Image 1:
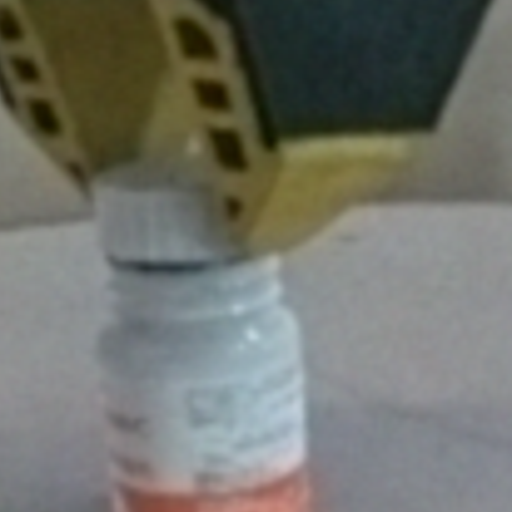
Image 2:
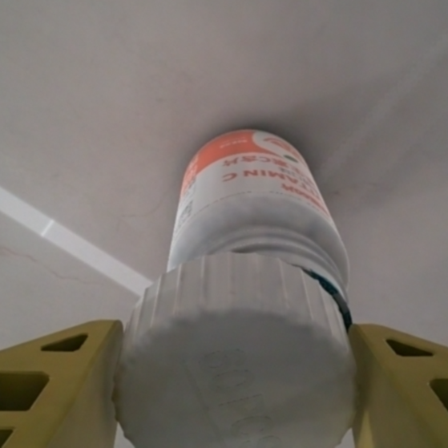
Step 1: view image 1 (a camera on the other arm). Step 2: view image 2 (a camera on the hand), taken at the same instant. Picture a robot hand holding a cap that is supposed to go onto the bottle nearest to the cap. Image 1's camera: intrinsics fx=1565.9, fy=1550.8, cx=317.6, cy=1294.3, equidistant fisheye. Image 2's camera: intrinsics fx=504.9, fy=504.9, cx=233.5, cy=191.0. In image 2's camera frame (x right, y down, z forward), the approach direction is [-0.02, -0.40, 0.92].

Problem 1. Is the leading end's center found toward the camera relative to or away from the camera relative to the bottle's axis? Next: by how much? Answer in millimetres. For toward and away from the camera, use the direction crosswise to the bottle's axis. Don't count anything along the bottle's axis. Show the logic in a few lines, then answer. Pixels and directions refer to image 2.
Image 2: leading end at (235, 344), bottle at (265, 339)
Image 1: leading end at (199, 237), bottle at (189, 246)
Let g be the gap along the axis, d the offset away from image 2's camera, and s the offset to the right in image 2
s ≈ -6.1 mm
In image 2 it looks 0.2 mm out along the axis: 0.65 g + 0.76 d + 0.03 s = 0.2
In image 1 it looks 1.7 mm out along the axis: 0.97 g + 0.16 d + 0.19 s = 1.7
Solving: g = 3.3 mm, d = -2.3 mm
So: toward, 2.3 mm
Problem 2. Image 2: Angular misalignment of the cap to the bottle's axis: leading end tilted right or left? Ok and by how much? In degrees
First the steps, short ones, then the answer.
Leading end at (235, 344)
10 mm back along its center line: (235, 383)
If it were straight, that would be at (236, 382)
The difference has a component of 0.6 px left
At about 5.71 px/mm, that's 0.6 / 5.71 = 0.1 mm
Its back end leans asin(0.1 / 10) = 1° that way, so its leading end points right
So: right, 1°
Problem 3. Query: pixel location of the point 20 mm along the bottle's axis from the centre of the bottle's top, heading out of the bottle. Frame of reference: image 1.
(182, 159)
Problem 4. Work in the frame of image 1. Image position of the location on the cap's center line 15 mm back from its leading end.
(196, 171)
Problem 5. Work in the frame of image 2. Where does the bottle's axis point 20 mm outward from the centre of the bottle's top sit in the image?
(275, 420)
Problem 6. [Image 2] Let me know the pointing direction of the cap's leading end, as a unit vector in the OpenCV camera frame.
[-0.02, -0.42, 0.91]
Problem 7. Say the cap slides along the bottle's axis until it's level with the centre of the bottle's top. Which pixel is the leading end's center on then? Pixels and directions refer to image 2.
(234, 332)
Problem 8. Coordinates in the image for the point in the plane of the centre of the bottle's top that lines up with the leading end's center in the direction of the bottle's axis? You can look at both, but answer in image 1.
(200, 251)
